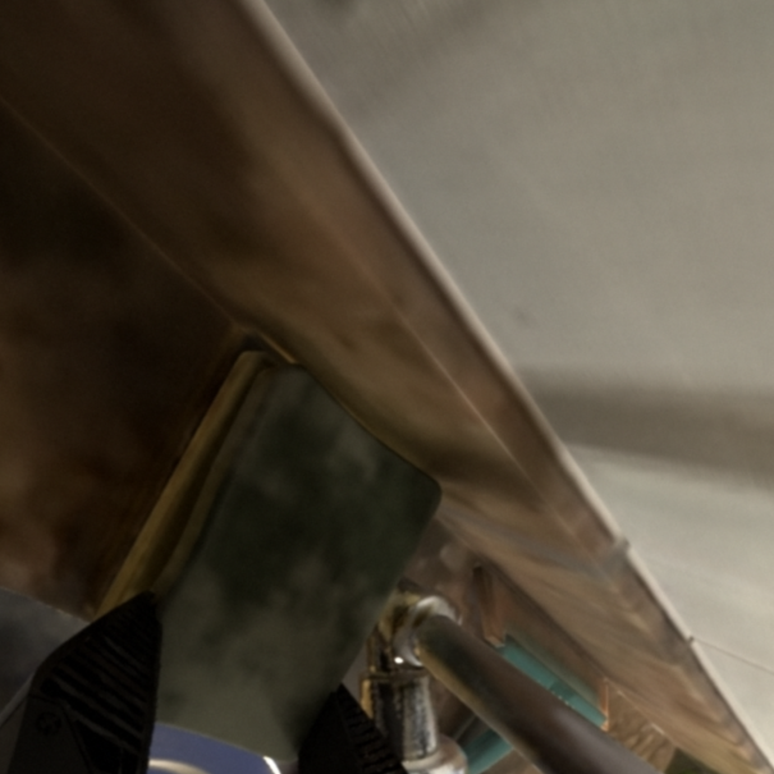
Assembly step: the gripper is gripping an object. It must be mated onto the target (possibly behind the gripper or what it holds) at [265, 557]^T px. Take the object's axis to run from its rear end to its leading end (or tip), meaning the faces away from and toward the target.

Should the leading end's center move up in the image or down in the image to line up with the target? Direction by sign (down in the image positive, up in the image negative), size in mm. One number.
-1.0

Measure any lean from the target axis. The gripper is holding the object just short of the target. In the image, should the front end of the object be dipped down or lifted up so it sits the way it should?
up

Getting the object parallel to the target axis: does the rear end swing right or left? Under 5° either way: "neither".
neither

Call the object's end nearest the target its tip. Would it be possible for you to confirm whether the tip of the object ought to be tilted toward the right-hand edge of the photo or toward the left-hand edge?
It ought to be tilted toward the right-hand edge.

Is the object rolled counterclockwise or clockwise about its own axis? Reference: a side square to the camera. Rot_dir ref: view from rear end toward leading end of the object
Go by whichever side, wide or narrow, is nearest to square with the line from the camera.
Counterclockwise
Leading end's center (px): x=267, y=574
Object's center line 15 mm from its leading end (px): x=287, y=586
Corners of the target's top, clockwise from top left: x=261, y=346, x=419, y=475, x=268, y=708, x=89, y=651
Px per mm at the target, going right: 2.7
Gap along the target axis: 11.4 mm
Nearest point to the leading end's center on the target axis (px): x=277, y=569
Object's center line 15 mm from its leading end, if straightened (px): x=285, y=592
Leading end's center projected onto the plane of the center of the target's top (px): x=255, y=562
